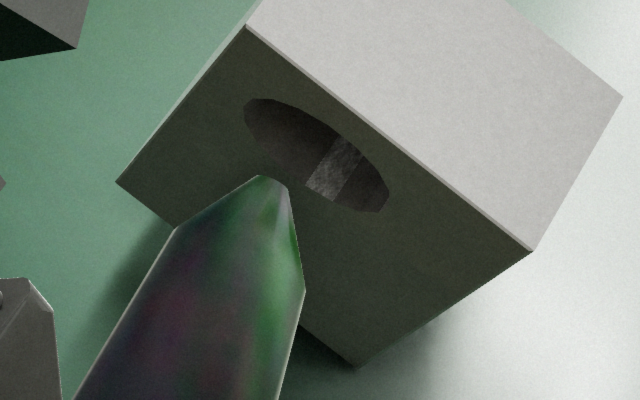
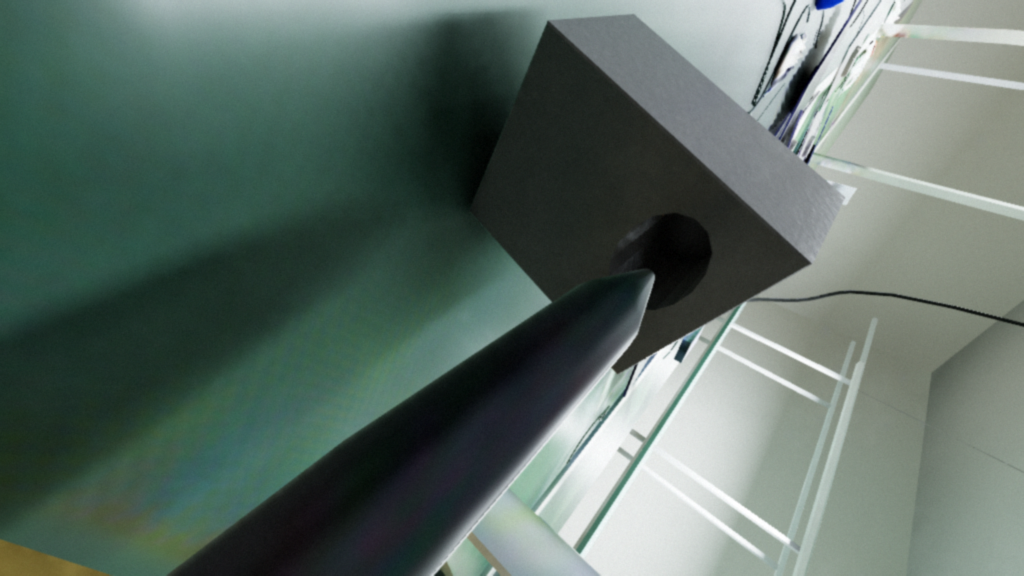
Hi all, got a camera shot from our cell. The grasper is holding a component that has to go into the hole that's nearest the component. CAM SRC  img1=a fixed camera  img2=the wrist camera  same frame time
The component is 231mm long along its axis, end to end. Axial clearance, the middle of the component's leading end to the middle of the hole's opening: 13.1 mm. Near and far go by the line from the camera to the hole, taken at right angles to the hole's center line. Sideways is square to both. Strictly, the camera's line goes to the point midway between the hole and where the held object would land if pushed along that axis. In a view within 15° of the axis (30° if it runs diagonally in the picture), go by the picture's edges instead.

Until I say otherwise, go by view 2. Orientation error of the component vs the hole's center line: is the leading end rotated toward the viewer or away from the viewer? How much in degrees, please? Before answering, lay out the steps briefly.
If it were straight, the component would be seen about 38° from end-on
It's seen about 49° from end-on
Its rear end leans 49 - 38 = 11° away from the viewer, so its leading end points toward the viewer
Final answer: 11° toward

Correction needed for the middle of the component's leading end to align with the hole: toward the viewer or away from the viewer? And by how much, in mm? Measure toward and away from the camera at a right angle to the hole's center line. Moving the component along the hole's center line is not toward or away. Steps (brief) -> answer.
View 2: leading end at (644, 278), hole at (654, 265)
View 1: leading end at (271, 184), hole at (316, 156)
Let g be the gap along the axis, d the offset away from view 2's camera, and s the offset downward in view 2
s ≈ 0.7 mm
In view 2 it looks 4.0 mm out along the axis: 0.59 g + 0.81 d = 4.0
In view 1 it looks 10.5 mm out along the axis: 0.84 g + 0.03 d - 0.54 s = 10.5
Solving: g = 13.1 mm, d = -4.6 mm
Final answer: 4.6 mm away
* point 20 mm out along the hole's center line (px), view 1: (271, 220)
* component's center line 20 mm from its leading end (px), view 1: (239, 260)
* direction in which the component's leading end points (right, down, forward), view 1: [0.33, -0.81, 0.48]
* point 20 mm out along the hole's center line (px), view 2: (621, 296)
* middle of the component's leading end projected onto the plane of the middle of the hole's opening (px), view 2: (665, 258)
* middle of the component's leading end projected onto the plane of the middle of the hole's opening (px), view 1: (300, 142)

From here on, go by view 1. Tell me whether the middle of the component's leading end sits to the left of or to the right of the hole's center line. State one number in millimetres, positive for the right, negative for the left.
-4.5
